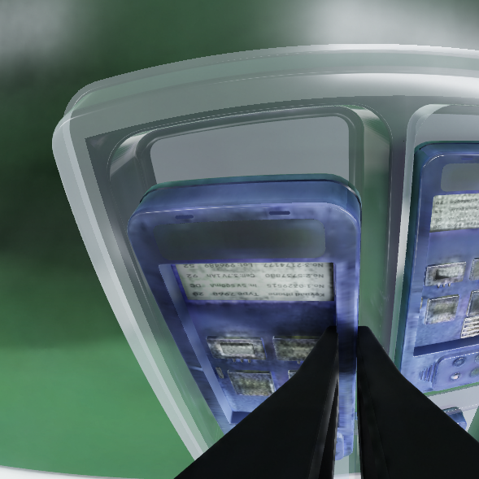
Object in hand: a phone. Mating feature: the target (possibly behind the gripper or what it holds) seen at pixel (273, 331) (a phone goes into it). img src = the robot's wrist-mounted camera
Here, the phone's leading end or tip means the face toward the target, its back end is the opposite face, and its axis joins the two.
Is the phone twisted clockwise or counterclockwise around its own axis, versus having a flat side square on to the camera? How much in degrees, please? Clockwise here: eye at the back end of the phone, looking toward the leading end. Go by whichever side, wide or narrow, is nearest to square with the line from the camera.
counterclockwise, 12 deg

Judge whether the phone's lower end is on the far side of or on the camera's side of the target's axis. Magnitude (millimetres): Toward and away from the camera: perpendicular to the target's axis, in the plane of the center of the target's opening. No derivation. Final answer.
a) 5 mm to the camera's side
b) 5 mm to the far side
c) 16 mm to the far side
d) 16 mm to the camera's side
a

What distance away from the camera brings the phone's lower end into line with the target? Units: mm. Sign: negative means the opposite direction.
5

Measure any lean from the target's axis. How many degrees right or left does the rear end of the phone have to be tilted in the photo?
12° right.

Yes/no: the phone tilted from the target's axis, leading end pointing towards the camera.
yes

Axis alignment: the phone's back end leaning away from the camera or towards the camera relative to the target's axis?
away

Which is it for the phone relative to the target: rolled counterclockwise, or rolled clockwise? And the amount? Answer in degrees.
0 deg
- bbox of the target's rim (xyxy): [97, 102, 394, 451]
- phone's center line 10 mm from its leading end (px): (275,371)
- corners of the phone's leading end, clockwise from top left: (139,182), (372,170), (358,432), (238,428)
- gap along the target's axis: 14 mm
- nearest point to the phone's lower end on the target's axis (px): (277,358)
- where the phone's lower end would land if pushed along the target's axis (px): (276,320)
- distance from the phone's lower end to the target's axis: 5 mm
